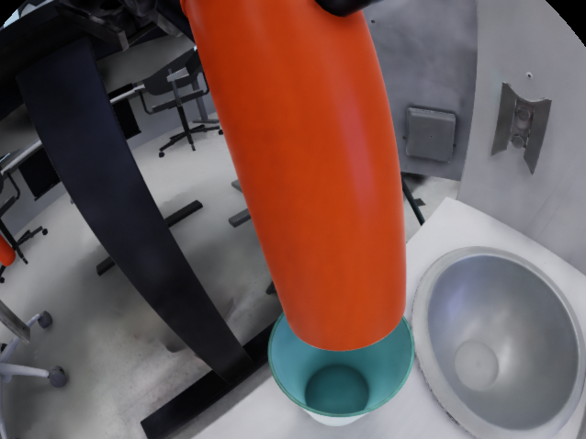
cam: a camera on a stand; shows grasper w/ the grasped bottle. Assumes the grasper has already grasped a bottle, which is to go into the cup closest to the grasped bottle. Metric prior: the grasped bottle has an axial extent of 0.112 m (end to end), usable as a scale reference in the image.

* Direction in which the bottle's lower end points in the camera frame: [0.26, 0.82, 0.50]
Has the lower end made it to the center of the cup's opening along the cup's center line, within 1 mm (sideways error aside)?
No
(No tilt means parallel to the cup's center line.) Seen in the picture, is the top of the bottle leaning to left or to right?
left
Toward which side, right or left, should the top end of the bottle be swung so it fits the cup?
right
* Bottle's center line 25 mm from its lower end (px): (331, 227)
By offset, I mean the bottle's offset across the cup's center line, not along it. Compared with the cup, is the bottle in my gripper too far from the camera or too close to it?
It's too far from the camera.
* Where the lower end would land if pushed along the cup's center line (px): (344, 328)
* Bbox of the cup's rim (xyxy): [271, 287, 410, 412]
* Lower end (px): (345, 305)
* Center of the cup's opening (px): (341, 343)
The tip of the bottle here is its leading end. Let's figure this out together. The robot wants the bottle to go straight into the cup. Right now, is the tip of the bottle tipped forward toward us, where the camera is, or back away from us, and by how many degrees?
Forward toward us, 13 degrees.
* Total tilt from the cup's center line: 16°
